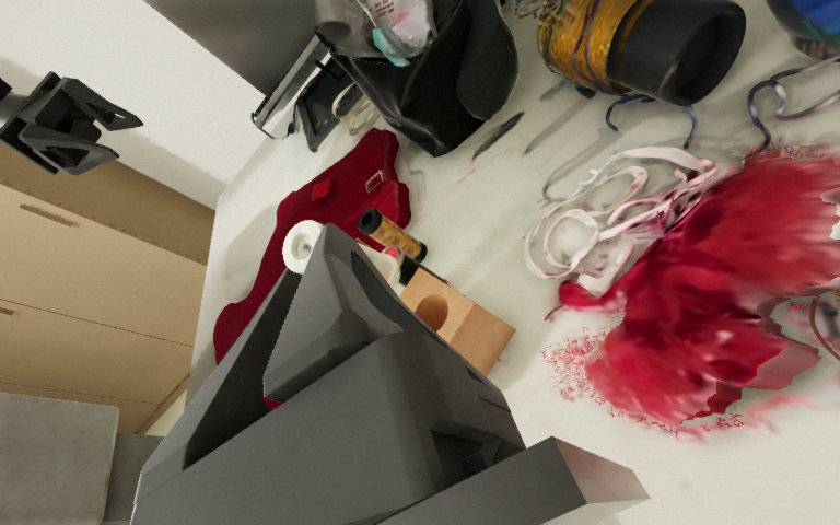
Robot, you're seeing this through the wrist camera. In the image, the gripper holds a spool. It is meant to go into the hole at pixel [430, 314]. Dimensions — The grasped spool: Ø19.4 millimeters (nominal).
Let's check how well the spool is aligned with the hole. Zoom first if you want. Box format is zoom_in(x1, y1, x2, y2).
zoom_in(240, 140, 490, 390)
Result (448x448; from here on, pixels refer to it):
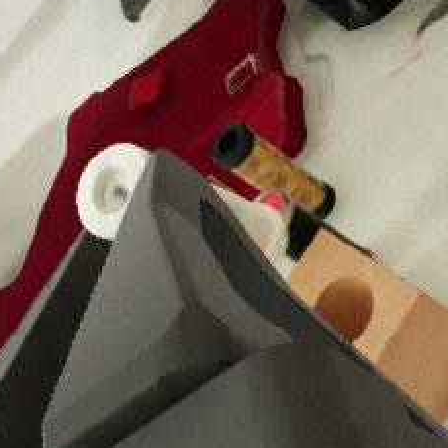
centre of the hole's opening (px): [341, 311]
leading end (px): [259, 239]
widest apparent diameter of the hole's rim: 78 px
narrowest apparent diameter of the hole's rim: 56 px
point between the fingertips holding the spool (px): [148, 199]
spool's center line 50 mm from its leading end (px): [136, 197]
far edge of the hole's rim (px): [318, 297]
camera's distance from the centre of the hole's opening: 18.8 cm
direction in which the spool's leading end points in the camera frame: [0.42, 0.21, 0.88]
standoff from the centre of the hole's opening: 31.5 mm
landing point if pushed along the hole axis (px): [329, 280]
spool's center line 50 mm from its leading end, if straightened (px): [104, 151]
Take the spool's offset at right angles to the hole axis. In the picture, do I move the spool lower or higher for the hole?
Move it lower in the picture.
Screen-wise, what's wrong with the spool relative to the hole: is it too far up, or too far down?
It's too far up on the screen.
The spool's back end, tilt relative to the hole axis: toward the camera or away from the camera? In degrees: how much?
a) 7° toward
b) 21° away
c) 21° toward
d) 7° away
c
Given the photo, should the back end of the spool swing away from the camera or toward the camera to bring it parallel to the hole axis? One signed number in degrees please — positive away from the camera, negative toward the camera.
+21
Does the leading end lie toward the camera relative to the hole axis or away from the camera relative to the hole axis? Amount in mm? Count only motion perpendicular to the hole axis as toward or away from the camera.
away, 10.8 mm
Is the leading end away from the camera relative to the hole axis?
yes
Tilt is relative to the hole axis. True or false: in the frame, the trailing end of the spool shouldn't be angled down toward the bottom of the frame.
True
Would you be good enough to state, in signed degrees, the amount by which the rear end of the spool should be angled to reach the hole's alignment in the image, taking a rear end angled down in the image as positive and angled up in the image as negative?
-6°
